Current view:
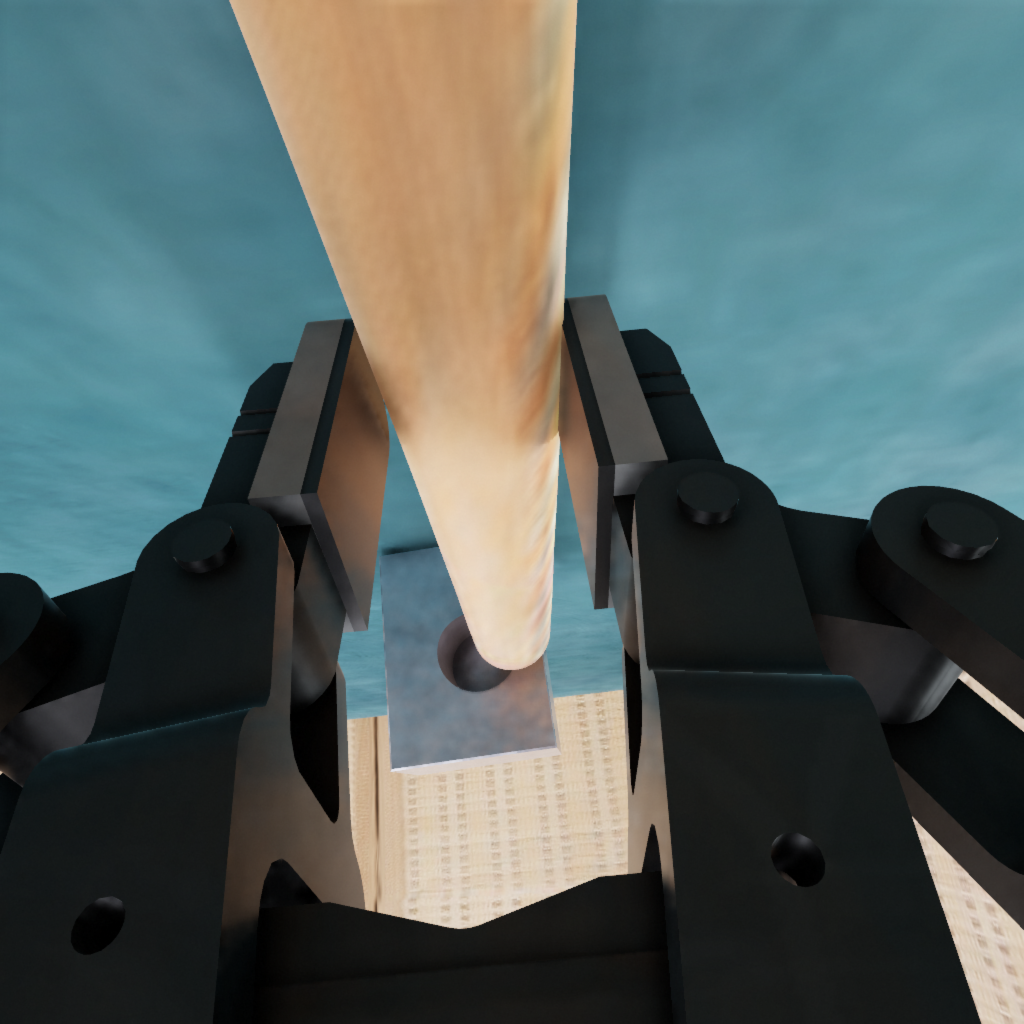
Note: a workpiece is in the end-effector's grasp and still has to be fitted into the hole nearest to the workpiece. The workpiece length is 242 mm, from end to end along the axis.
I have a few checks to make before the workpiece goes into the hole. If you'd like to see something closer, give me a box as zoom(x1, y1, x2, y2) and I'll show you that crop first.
zoom(380, 500, 650, 770)
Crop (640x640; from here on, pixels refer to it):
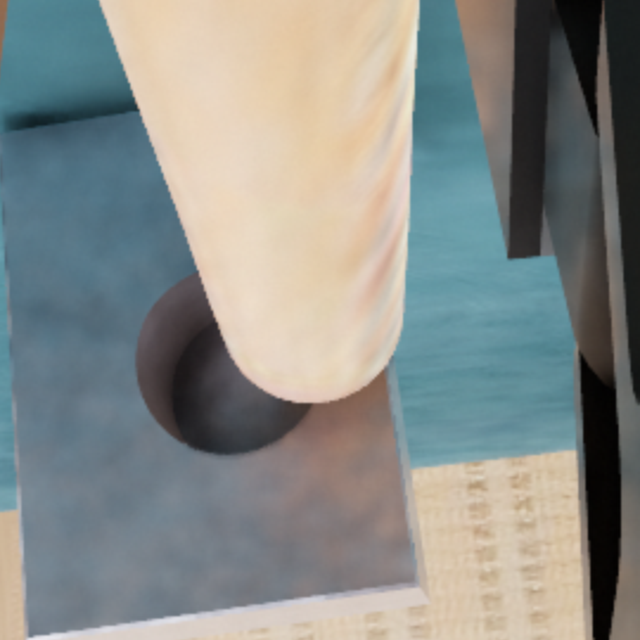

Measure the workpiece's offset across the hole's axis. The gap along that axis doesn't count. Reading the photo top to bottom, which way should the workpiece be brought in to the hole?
Toward the bottom

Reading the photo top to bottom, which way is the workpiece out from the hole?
Toward the top

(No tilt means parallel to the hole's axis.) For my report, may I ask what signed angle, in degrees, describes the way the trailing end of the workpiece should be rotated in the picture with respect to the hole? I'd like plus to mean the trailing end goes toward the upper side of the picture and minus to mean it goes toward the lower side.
-1.5°

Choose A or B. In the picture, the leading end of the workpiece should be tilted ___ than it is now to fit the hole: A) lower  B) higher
B

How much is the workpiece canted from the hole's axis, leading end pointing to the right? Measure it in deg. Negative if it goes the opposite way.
-3.6

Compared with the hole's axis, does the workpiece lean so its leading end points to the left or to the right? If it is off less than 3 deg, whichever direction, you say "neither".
Left
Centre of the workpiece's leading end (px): (312, 313)
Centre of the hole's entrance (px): (230, 355)
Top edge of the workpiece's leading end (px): (312, 226)
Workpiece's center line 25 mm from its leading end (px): (304, 265)
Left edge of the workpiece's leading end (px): (222, 314)
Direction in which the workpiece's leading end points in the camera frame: [0.04, 0.41, 0.91]

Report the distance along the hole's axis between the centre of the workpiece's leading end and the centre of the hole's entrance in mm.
Unclear from nearly end-on: probably 0 to 20 mm. A look from the side would help.
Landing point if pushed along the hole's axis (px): (313, 317)
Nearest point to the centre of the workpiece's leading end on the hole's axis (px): (228, 352)
